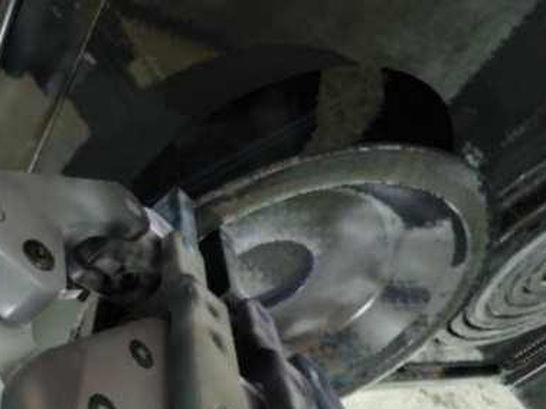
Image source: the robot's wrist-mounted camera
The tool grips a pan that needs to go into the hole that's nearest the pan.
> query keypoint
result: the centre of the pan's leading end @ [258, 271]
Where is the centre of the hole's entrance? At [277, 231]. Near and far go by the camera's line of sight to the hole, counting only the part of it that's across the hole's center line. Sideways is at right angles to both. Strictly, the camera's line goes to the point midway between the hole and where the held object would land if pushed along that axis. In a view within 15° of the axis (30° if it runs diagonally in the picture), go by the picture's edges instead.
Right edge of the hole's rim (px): [453, 134]
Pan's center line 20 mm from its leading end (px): [276, 305]
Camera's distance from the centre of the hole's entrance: 25.3 cm
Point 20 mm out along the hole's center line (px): [298, 264]
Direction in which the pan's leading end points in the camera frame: [-0.23, -0.65, 0.72]
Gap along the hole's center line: 7.5 mm
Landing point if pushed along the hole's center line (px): [251, 259]
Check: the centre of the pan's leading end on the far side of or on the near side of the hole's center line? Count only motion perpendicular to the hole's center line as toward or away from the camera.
Far side
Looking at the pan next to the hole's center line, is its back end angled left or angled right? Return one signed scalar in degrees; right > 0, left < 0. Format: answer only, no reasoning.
-1
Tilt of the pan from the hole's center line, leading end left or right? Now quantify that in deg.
1° right
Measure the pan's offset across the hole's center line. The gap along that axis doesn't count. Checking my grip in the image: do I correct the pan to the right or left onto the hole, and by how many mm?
Right, 17.0 mm
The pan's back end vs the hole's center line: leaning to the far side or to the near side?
Near side
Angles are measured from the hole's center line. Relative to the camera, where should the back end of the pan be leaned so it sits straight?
Away from the camera
